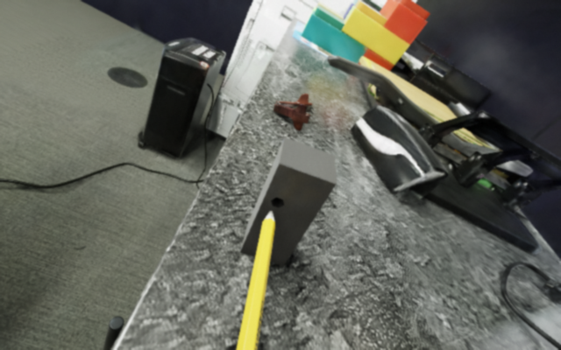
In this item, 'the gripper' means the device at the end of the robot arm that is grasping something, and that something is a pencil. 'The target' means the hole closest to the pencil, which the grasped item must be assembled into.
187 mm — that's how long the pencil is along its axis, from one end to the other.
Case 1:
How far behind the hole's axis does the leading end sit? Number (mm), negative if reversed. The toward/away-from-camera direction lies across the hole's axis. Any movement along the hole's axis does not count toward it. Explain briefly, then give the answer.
Leading end at x=271, y=211, hole at x=277, y=202
Gap along the axis ≈ 4.8 mm
Pushed straight in, it lands at x=272, y=206
Its miss has a component of 4.4 px away from the viewer
Scale that way ≈ 1.18 px/mm
Offset = 4.4 / 1.18 = 3.7 mm
So: 3.7

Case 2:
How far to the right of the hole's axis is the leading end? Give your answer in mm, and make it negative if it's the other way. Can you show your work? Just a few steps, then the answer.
Leading end at x=271, y=211, hole at x=277, y=202
Gap along the axis ≈ 4.8 mm
Pushed straight in, it lands at x=272, y=206
Its miss has a component of 4.8 px to the left
Scale that way ≈ 1.61 px/mm
Offset = 4.8 / 1.61 = 3.0 mm
So: -3.0

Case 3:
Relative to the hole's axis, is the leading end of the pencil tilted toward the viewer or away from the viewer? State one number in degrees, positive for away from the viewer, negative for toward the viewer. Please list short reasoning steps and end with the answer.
If it were straight, the pencil would be seen about 45° from end-on
It's seen about 39° from end-on
Its rear end leans 45 - 39 = 6° toward the viewer, so its leading end points away from the viewer
So: 6

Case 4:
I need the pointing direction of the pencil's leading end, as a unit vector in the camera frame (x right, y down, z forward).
[0.08, -0.52, 0.85]

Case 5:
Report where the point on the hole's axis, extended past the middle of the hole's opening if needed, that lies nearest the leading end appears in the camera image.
x=276, y=208
